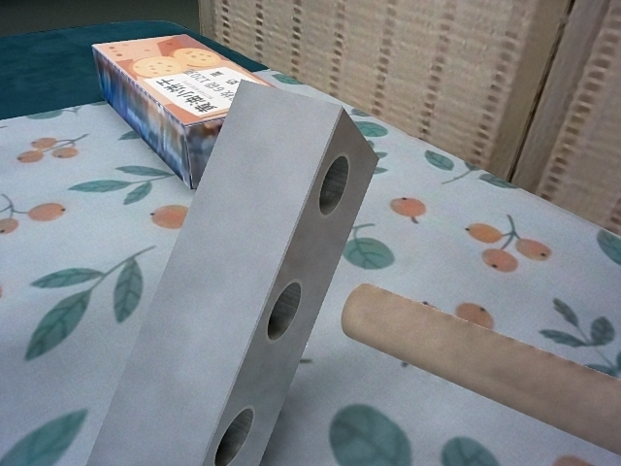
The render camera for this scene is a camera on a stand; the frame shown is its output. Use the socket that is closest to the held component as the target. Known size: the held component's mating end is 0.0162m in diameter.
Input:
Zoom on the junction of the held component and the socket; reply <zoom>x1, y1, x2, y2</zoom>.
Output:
<zoom>200, 100, 560, 460</zoom>
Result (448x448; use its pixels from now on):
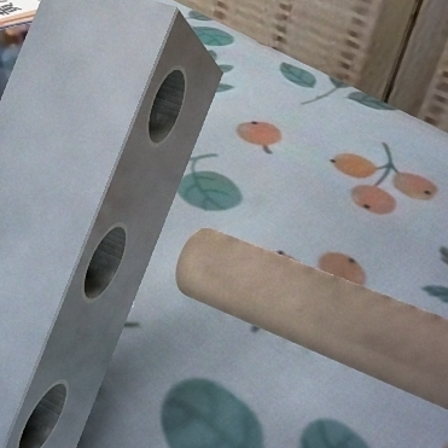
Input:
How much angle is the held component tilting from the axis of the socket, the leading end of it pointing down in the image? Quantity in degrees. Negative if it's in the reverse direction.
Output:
1.1
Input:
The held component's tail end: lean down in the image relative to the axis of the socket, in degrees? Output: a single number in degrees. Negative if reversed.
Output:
-1.1
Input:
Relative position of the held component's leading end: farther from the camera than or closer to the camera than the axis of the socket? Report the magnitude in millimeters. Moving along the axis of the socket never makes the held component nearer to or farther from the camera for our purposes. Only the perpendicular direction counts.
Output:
farther, 4.1 mm
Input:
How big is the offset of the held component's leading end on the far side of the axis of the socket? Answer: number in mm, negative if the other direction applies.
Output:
4.1
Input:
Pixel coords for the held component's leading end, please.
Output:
(182, 254)
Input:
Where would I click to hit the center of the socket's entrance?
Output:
(105, 262)
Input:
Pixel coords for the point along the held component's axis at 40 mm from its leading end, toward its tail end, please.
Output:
(358, 327)
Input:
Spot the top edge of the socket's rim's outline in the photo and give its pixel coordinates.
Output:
(121, 227)
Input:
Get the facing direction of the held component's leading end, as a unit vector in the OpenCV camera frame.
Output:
[-0.87, -0.31, 0.38]
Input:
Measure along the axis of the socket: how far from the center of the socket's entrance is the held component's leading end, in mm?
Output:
14.7 mm
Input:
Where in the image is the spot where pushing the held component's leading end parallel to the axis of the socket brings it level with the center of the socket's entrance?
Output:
(126, 231)
